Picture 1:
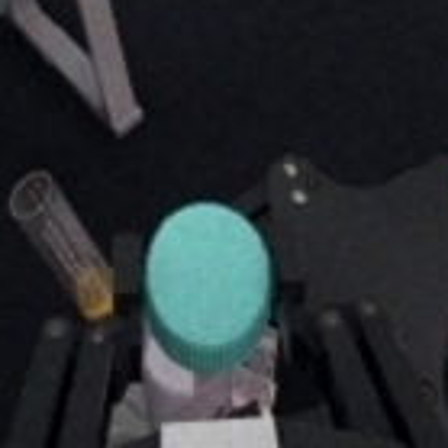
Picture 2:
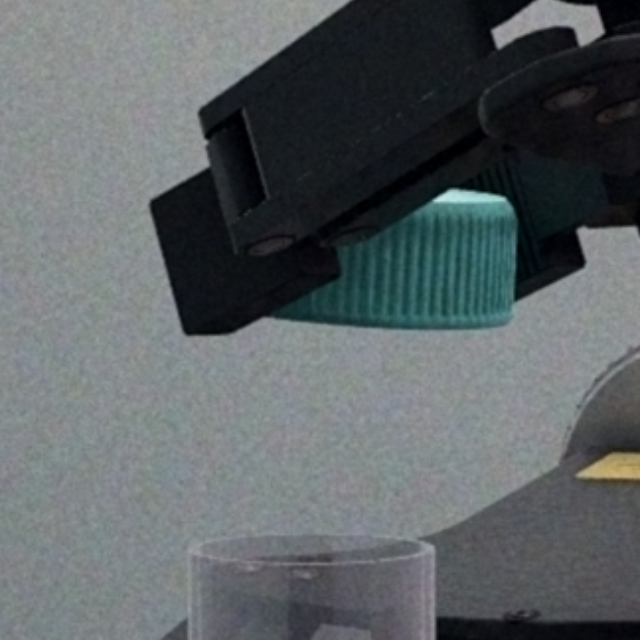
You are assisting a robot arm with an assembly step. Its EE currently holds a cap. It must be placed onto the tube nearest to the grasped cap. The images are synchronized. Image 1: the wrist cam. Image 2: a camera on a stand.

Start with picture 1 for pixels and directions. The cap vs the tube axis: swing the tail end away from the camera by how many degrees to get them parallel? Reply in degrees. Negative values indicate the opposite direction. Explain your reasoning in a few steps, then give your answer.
Leading end at (206, 292)
10 mm back along its center line: (207, 275)
If it were straight, that would be at (206, 271)
The difference has a component of 4.1 px nearer to the camera
At about 4.29 px/mm, that's 4.1 / 4.29 = 1.0 mm
Its tail end leans asin(1.0 / 10) = 6° that way, so its leading end points further from the camera
Answer: 6
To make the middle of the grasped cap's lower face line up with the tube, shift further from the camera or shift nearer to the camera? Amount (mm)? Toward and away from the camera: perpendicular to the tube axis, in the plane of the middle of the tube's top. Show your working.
Picture 1: leading end at (206, 292), tube at (185, 334)
Picture 2: leading end at (361, 311), tube at (311, 547)
Let g be the gap along the axis, d the offset away from picture 1's camera, and s the offset to the right in picture 1
s ≈ 6.3 mm
In picture 1 it looks 8.4 mm out along the axis: 0.39 g + 0.92 d - 0.03 s = 8.4
In picture 2 it looks 26.7 mm out along the axis: 0.99 g + 0.09 d + 0.08 s = 26.7
Solving: g = 26.6 mm, d = -2.0 mm
Answer: 2.0 mm further
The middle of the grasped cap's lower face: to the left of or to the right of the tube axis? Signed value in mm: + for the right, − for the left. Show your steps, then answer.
Leading end at (206, 292), tube at (185, 334)
Gap along the axis ≈ 26.5 mm
Pushed straight on, it lands at (206, 341)
Its miss has a component of 21.6 px to the right
Scale that way ≈ 3.44 px/mm
Offset = 21.6 / 3.44 = 6.3 mm
Answer: 6.3
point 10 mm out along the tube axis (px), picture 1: (184, 316)
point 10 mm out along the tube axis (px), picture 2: (310, 459)
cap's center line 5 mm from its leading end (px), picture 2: (364, 268)
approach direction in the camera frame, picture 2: [0.01, 1.00, 0.08]
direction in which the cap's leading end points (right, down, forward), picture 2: [-0.06, 0.99, 0.15]
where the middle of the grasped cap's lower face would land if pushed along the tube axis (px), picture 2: (362, 543)
